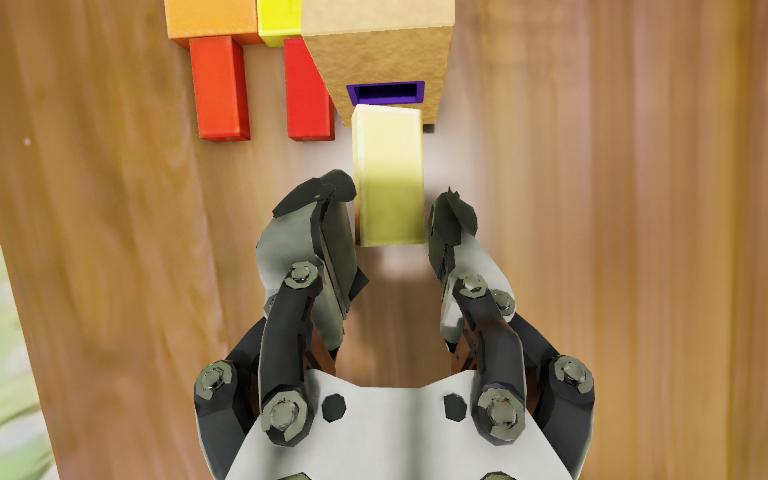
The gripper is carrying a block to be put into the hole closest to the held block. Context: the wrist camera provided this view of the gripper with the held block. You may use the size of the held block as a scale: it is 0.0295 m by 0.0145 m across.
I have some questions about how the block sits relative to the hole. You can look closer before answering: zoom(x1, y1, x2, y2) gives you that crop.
zoom(260, 0, 570, 310)
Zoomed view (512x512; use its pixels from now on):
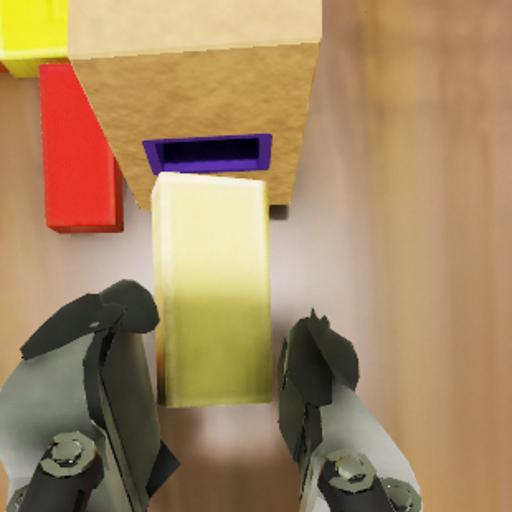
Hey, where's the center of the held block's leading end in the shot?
(208, 186)
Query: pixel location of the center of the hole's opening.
(208, 156)
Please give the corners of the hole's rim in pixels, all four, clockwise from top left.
(154, 143), (259, 137), (258, 167), (163, 172)
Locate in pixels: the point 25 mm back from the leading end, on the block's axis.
(210, 278)
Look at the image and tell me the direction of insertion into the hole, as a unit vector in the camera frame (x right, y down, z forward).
[0.00, -1.00, 0.08]
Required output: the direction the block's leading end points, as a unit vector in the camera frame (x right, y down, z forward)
[-0.03, -1.00, -0.03]
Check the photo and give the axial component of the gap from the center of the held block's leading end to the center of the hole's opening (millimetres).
16.2
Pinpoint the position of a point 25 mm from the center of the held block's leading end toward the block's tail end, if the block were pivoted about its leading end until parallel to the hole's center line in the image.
(208, 275)
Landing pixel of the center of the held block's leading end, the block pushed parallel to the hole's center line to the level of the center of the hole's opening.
(208, 129)
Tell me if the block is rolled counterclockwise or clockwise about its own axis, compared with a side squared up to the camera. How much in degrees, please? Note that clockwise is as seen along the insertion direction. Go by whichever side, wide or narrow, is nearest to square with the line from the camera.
16 degrees clockwise
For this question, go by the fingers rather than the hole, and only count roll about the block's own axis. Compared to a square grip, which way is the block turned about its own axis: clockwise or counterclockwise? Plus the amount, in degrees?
18 degrees clockwise
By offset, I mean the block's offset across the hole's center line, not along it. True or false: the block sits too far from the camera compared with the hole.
False
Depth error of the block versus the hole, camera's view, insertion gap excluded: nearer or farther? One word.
nearer
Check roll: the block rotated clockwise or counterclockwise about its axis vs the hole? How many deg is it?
20 degrees clockwise
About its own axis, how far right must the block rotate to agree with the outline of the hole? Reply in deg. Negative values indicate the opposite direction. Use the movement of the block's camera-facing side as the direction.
-20
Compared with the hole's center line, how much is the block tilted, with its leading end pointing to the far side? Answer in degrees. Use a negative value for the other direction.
-6
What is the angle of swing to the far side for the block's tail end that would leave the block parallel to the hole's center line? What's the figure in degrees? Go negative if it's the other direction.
-6
